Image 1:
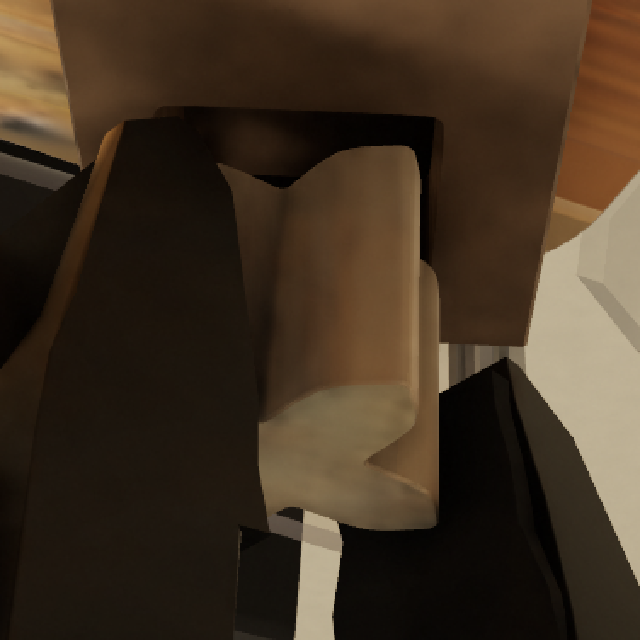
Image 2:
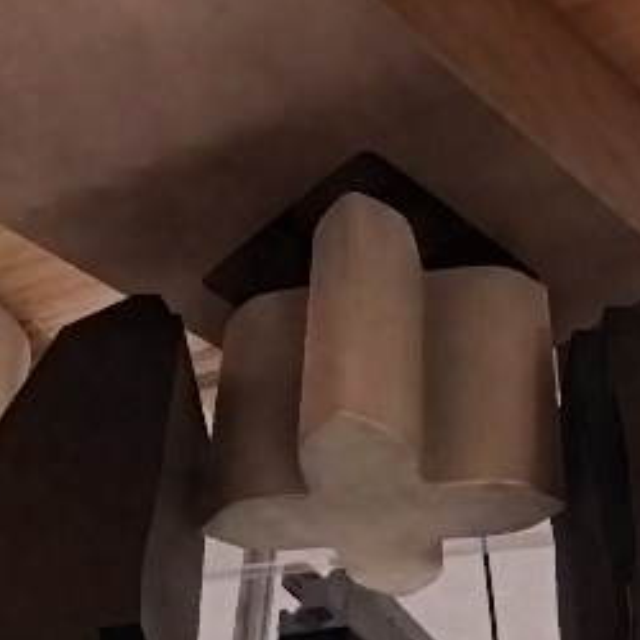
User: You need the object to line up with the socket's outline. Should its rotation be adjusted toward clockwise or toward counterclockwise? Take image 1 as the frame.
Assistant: It should be adjusted toward clockwise.

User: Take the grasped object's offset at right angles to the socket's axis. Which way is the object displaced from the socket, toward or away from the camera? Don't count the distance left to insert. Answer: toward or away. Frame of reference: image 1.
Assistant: away

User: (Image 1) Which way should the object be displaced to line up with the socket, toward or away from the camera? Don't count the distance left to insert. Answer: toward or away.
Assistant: toward

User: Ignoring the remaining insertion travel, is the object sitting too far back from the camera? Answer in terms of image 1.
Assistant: Yes.

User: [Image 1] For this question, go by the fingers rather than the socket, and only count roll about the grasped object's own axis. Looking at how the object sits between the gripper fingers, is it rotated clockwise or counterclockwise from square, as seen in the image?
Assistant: Clockwise
